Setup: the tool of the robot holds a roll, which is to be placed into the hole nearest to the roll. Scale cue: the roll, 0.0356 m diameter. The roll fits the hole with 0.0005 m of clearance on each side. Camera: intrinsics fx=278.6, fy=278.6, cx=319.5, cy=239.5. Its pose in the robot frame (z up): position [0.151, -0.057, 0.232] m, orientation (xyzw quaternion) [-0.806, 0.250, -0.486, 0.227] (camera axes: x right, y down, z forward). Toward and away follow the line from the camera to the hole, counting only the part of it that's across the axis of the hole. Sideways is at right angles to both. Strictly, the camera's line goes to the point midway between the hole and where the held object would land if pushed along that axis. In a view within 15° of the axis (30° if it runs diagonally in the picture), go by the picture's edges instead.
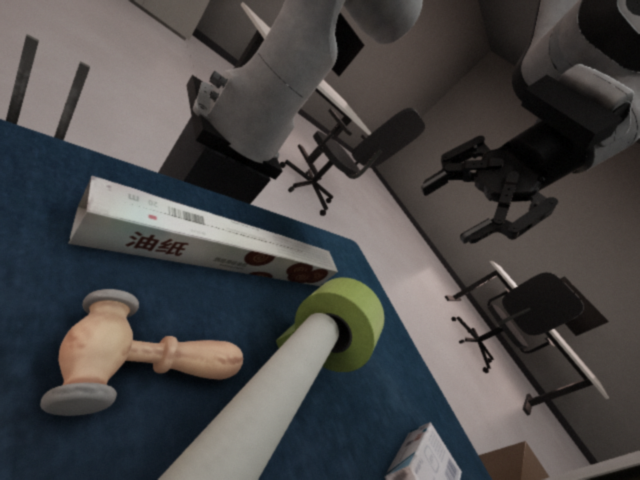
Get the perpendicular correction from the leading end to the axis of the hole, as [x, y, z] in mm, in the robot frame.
[0.0, -8.5, 5.7]

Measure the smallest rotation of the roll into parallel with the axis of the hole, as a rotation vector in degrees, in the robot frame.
[0, -6, -1]

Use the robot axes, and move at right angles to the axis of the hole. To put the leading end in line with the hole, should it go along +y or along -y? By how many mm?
-y, 8 mm

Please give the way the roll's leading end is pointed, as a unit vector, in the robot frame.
[0.99, 0.02, -0.10]

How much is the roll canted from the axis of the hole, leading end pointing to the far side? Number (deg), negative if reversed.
+5

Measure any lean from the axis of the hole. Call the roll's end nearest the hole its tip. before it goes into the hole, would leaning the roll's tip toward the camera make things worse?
no

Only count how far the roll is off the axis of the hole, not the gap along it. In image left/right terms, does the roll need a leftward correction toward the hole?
No
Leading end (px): (321, 330)
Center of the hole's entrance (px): (331, 333)
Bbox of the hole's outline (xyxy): [314, 315, 349, 350]
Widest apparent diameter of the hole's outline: 39 px
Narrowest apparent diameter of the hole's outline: 31 px
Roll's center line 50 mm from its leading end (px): (301, 357)
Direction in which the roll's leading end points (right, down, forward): [0.32, -0.13, 0.94]
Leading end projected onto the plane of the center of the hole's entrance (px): (322, 328)
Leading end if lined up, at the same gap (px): (330, 334)
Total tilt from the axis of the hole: 6°
